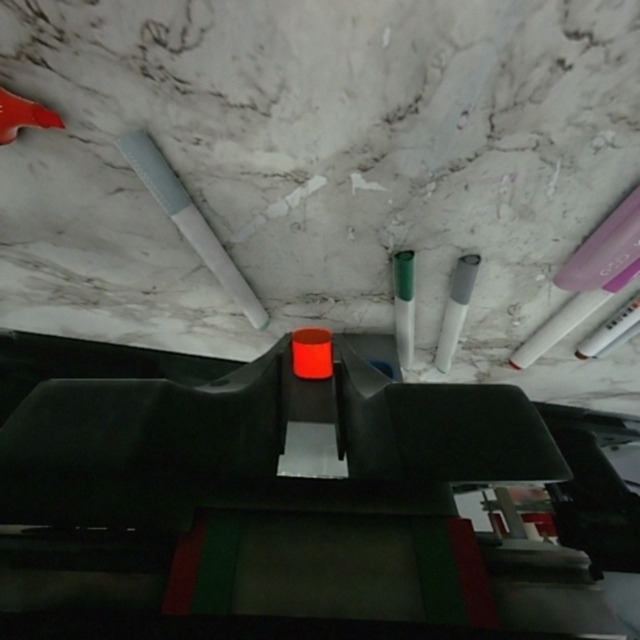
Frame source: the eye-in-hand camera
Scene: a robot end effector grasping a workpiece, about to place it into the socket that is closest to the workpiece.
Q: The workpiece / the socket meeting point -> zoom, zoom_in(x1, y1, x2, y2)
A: zoom_in(270, 330, 370, 430)
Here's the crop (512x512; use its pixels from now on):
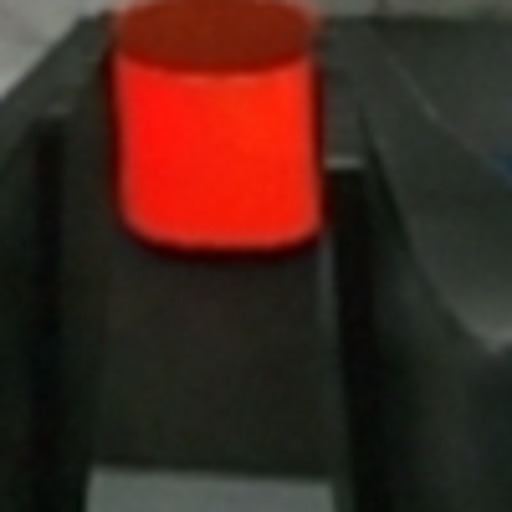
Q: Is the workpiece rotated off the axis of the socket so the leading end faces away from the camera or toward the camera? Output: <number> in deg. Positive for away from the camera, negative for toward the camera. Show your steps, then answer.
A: If it were straight, the workpiece would be seen about 31° from end-on
It's seen about 38° from end-on
Its back end leans 38 - 31 = 7° away from the camera, so its leading end points toward the camera
=> -7
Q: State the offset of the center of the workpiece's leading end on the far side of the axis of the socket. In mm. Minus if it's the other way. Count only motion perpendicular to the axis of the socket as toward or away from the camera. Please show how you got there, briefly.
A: Leading end at [226, 194], socket at [225, 205]
Gap along the axis ≈ 8.7 mm
Pushed straight in, it lands at [228, 227]
Its miss has a component of 22.2 px toward the camera
Scale that way ≈ 6.33 px/mm
Offset = 22.2 / 6.33 = 3.5 mm
=> -3.5
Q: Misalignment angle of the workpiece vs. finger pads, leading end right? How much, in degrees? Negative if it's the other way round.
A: 0
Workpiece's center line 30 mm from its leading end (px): [215, 34]
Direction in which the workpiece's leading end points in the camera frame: [0.03, 0.76, 0.65]
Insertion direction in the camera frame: [0.03, 0.68, 0.74]
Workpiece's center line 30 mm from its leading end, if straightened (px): [214, 57]
